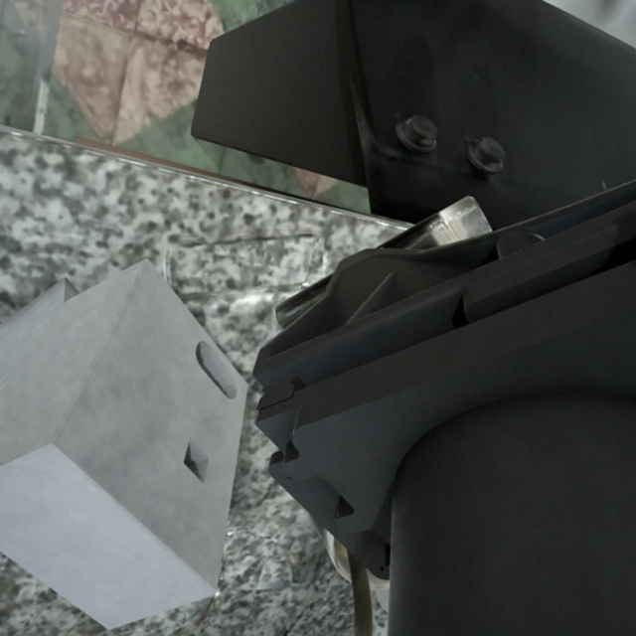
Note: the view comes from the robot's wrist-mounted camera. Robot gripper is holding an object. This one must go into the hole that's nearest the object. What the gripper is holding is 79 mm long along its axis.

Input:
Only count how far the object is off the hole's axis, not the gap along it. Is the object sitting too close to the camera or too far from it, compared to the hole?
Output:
Too close

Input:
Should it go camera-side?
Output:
No.

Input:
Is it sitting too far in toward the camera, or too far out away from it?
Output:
Too far in toward the camera

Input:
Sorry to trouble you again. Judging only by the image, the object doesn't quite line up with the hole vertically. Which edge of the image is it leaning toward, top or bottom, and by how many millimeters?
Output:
Top, 1.6 mm

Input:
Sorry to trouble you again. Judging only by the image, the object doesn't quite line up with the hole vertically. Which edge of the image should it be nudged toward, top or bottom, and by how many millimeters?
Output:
Bottom, 1.6 mm

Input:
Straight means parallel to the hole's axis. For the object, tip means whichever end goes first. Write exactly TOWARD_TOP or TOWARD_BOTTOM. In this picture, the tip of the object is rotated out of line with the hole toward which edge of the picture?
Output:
TOWARD_BOTTOM
